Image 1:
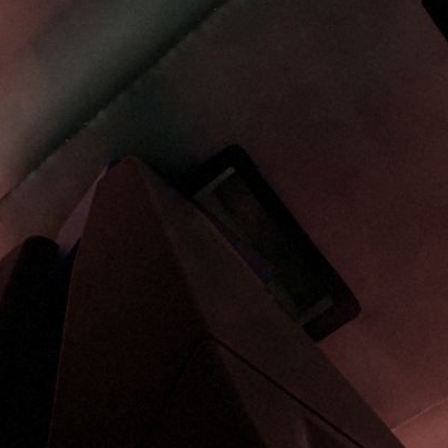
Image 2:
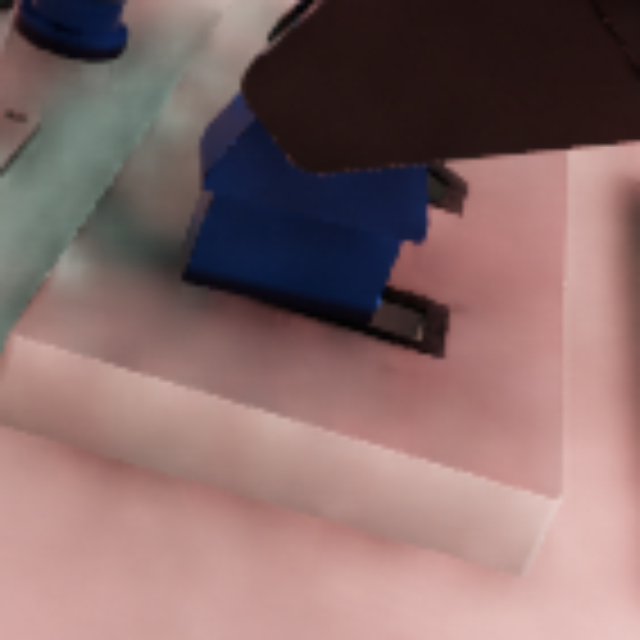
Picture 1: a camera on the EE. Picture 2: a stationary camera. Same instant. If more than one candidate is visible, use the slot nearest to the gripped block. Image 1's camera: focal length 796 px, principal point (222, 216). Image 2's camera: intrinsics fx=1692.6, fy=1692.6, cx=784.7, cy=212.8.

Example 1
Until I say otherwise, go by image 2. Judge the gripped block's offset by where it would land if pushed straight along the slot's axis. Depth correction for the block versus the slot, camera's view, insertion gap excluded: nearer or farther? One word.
farther
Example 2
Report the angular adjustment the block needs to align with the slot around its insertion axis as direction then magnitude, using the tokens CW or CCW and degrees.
CW 13
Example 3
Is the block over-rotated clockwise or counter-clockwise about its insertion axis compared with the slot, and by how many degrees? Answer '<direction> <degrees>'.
counter-clockwise 13
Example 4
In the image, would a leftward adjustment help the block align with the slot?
No
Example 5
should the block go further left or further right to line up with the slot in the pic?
further right
